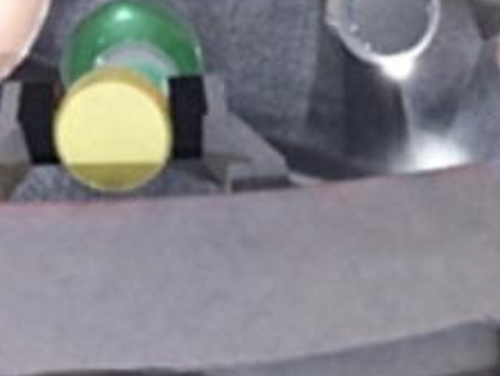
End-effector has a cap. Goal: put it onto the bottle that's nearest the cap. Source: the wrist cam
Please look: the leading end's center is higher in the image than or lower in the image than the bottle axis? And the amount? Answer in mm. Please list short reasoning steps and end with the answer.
Leading end at [115, 121], bottle at [135, 93]
Gap along the axis ≈ 33.8 mm
Pushed straight on, it lands at [116, 101]
Its miss has a component of 7.6 px down in the image
Scale that way ≈ 2.96 px/mm
Offset = 7.6 / 2.96 = 2.6 mm
Answer: Lower, 2.6 mm

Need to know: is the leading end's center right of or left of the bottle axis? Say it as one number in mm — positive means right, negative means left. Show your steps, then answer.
Leading end at [115, 121], bottle at [135, 93]
Gap along the axis ≈ 33.8 mm
Pushed straight on, it lands at [116, 101]
Its miss has a component of 18.2 px left
Scale that way ≈ 2.99 px/mm
Offset = 18.2 / 2.99 = 6.1 mm
Answer: -6.1

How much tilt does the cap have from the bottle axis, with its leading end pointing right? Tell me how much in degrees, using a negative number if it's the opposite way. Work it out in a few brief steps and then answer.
Leading end at [115, 121]
10 mm back along its center line: [113, 128]
If it were straight, that would be at [114, 129]
The difference has a component of 1.0 px left
At about 3.78 px/mm, that's 1.0 / 3.78 = 0.3 mm
Its back end leans asin(0.3 / 10) = 2° that way, so its leading end points right
Answer: +2

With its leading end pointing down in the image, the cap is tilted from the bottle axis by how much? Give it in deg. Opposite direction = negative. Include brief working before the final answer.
Leading end at [115, 121]
10 mm back along its center line: [113, 128]
If it were straight, that would be at [114, 129]
The difference has a component of 0.4 px up in the image
At about 3.69 px/mm, that's 0.4 / 3.69 = 0.1 mm
Its back end leans asin(0.1 / 10) = 1° that way, so its leading end points down in the image
Answer: +1
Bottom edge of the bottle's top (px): [135, 131]
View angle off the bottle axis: 9°
